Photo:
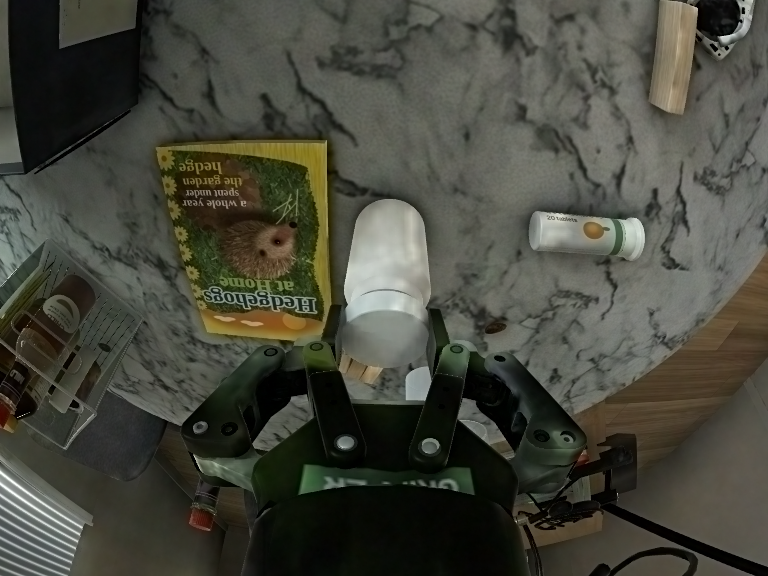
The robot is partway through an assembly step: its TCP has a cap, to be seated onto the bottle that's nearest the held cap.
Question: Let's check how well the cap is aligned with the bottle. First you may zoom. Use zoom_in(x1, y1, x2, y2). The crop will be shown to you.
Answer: zoom_in(330, 250, 480, 400)
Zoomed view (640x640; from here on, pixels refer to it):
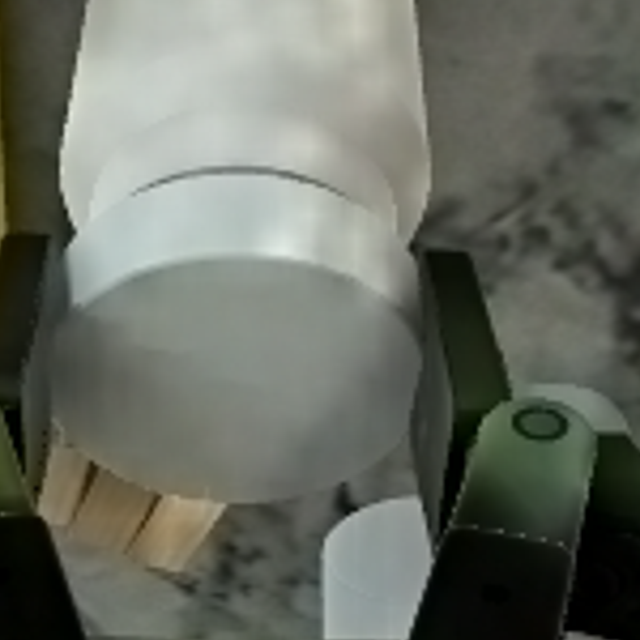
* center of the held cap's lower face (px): (237, 312)
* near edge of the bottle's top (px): (245, 164)
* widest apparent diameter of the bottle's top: 318 px
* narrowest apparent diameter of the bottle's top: 226 px
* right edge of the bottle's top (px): (399, 292)
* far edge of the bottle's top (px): (235, 392)
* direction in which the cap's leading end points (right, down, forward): [0.01, -0.67, 0.74]
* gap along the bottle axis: 7 mm
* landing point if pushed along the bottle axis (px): (238, 272)
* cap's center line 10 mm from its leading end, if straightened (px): (234, 371)
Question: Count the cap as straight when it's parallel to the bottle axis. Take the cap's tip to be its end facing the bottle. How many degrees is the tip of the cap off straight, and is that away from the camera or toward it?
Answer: 1.6°, toward the camera
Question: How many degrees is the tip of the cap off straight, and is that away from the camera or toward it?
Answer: 1.6°, toward the camera
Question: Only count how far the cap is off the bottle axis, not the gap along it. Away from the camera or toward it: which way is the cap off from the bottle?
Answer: toward
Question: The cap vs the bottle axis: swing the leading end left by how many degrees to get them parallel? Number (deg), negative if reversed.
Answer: -1.5
